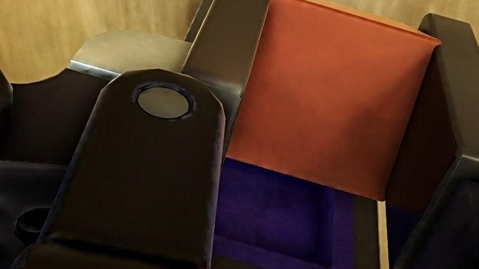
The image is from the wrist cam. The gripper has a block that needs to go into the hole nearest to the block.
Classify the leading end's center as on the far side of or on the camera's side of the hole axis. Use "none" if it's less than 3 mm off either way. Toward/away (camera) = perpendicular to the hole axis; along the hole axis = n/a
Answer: none

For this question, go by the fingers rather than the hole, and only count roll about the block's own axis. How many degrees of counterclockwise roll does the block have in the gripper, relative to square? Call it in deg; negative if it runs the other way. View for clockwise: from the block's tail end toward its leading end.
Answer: 1

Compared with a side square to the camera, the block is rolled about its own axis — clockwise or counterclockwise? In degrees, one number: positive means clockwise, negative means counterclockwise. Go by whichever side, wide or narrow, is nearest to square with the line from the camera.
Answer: -8

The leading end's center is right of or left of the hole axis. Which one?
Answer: Right

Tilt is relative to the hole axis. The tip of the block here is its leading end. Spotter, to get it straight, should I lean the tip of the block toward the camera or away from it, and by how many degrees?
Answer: Away from the camera, 23°

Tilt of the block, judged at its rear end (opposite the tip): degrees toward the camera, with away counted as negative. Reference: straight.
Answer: -23°
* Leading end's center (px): [298, 153]
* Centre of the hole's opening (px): [253, 176]
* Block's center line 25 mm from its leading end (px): [344, 9]
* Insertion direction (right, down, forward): [-0.25, 0.79, 0.57]
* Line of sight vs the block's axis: 74°
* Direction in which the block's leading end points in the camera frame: [-0.28, 0.94, 0.20]
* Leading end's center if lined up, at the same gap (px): [266, 140]
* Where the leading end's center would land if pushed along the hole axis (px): [283, 189]
